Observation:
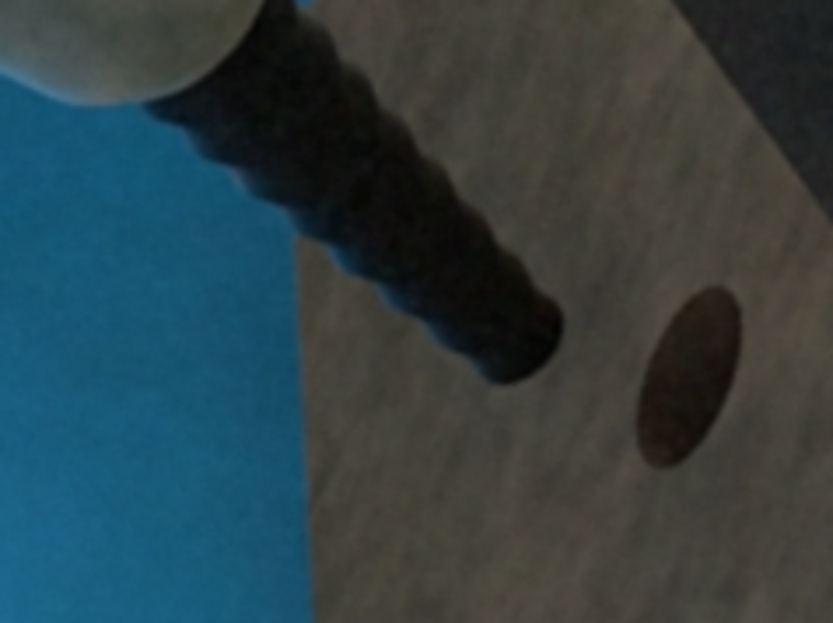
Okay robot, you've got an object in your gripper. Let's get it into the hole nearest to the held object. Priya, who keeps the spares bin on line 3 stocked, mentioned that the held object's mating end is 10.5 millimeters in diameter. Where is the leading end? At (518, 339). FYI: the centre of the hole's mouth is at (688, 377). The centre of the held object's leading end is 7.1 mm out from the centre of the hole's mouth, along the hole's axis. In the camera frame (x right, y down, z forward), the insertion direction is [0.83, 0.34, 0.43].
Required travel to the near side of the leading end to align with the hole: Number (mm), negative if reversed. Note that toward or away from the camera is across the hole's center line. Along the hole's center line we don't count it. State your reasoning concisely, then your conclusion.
Leading end at (518, 339), hole at (688, 377)
Gap along the axis ≈ 7.1 mm
Pushed straight in, it lands at (620, 378)
Its miss has a component of 63.7 px to the far side
Scale that way ≈ 7.43 px/mm
Offset = 63.7 / 7.43 = 8.6 mm
Answer: 8.6
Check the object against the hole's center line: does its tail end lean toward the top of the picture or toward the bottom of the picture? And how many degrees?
Up, 16°
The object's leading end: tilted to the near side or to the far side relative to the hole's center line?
Far side
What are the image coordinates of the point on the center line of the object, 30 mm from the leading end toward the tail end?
(246, 74)
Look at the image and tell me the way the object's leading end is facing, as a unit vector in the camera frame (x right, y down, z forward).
[0.49, 0.52, 0.70]
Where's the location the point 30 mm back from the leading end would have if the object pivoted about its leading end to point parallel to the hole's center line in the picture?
(73, 167)
